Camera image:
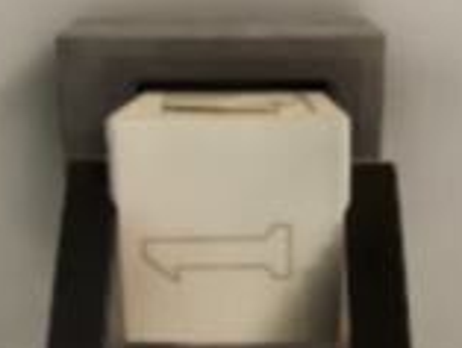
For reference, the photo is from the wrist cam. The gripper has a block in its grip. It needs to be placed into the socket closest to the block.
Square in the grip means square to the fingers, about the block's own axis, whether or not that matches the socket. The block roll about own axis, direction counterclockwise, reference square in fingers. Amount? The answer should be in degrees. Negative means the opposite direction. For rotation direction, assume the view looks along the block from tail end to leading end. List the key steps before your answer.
Across its leading end, its midline runs from (144,182) to (323,180)
Square in the fingers, that would run from (144,180) to (323,182)
So it's rolled about 1° counterclockwise
Answer: +1

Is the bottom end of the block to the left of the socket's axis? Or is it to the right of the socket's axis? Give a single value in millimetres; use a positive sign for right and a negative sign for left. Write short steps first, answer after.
Leading end at (233,182), socket at (232,180)
Gap along the axis ≈ 5.2 mm
Pushed straight in, it lands at (233,171)
Its miss has a component of 0.7 px right
Scale that way ≈ 5.76 px/mm
Offset = 0.7 / 5.76 = 0.1 mm
Answer: +0.1

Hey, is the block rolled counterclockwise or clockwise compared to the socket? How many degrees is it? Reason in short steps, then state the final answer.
Across its leading end, its midline runs from (144,182) to (323,180)
Matched to the socket, that would run from (144,182) to (323,181)
So it's rolled about 0°
Answer: 0°

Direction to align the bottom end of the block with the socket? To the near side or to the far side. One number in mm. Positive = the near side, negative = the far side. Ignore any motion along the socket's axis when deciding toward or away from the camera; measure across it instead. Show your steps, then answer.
Leading end at (233,182), socket at (232,180)
Gap along the axis ≈ 5.2 mm
Pushed straight in, it lands at (233,171)
Its miss has a component of 9.0 px to the near side
Scale that way ≈ 5.34 px/mm
Offset = 9.0 / 5.34 = 1.7 mm
Answer: -1.7

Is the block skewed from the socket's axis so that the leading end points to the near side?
No
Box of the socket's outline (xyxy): [126, 79, 337, 269]
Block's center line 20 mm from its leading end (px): (231,215)
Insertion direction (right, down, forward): [-0.08, -0.17, 0.98]
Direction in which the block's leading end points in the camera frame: [-0.06, -0.02, 1.00]
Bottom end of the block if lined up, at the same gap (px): (233,191)
